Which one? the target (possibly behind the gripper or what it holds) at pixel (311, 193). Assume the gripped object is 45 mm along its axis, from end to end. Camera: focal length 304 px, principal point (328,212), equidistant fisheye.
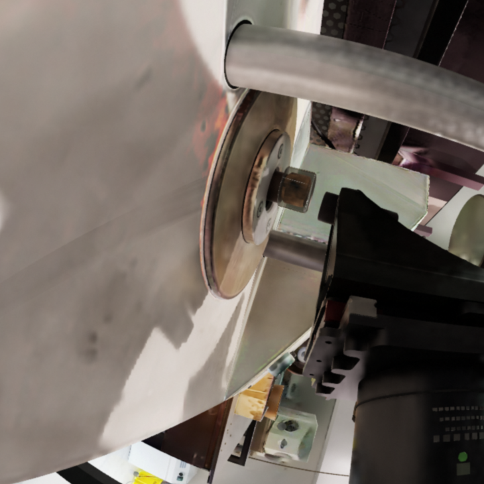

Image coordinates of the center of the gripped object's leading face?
(321,205)
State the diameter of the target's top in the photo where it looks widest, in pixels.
41
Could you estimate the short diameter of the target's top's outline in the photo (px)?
4
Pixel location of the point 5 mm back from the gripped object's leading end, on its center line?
(329,208)
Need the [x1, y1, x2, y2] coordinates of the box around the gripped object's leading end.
[317, 191, 325, 220]
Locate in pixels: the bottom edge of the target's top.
(306,213)
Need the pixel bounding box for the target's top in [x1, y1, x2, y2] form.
[305, 173, 316, 213]
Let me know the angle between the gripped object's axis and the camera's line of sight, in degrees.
86
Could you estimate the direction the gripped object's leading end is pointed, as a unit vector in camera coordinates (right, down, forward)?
[-0.96, -0.29, 0.04]
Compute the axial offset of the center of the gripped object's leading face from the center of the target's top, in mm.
7.3
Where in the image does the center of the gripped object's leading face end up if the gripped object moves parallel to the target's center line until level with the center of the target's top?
(309,202)
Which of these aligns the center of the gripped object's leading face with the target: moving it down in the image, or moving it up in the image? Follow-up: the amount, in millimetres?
5.5 mm up
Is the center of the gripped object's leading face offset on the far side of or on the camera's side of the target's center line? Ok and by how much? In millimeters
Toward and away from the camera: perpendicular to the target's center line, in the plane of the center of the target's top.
Unclear from this view: somewhere between 9.0 mm to the camera's side and 18.0 mm to the far side. I'd look again from closer, or from another side.
